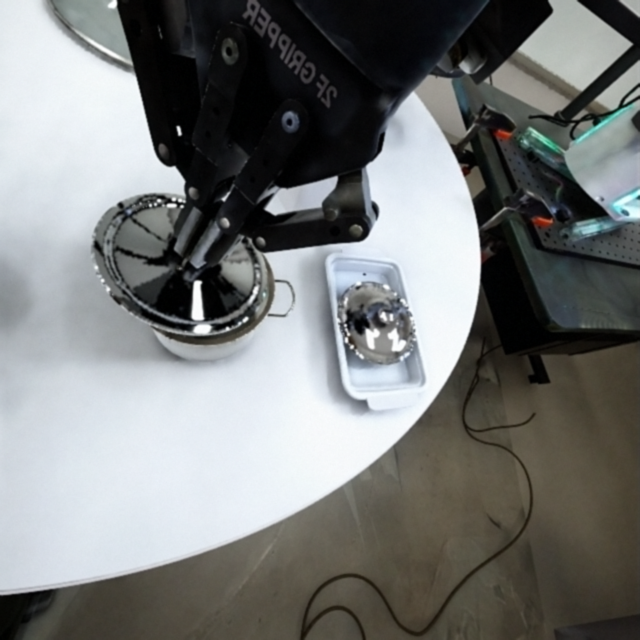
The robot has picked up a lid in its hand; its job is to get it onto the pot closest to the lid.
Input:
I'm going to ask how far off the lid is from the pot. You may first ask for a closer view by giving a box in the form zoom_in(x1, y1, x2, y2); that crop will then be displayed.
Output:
zoom_in(30, 100, 350, 420)
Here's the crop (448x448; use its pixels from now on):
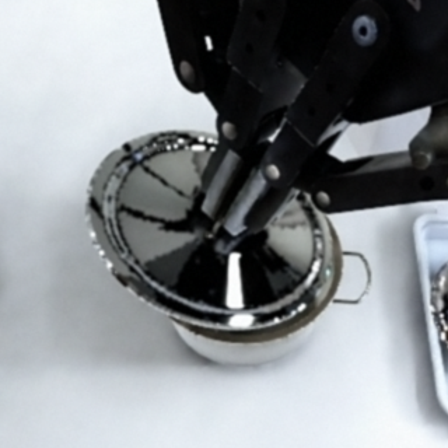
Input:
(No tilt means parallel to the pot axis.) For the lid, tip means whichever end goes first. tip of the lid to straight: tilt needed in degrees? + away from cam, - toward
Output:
+1.8°
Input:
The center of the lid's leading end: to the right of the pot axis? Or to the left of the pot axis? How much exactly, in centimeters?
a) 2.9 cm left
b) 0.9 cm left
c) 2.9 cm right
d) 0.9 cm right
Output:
b
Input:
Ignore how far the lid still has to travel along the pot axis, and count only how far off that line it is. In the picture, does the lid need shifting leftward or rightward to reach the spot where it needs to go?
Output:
It needs shifting rightward.
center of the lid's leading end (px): (227, 225)
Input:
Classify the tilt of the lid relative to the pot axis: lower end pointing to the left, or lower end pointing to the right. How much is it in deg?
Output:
left, 14.4 deg
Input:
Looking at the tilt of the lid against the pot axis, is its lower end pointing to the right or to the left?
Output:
left
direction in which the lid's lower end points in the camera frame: [-0.56, 0.38, 0.73]
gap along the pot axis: 2.4 cm
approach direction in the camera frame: [-0.34, 0.36, 0.87]
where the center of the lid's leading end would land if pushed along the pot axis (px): (229, 251)
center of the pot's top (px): (248, 251)
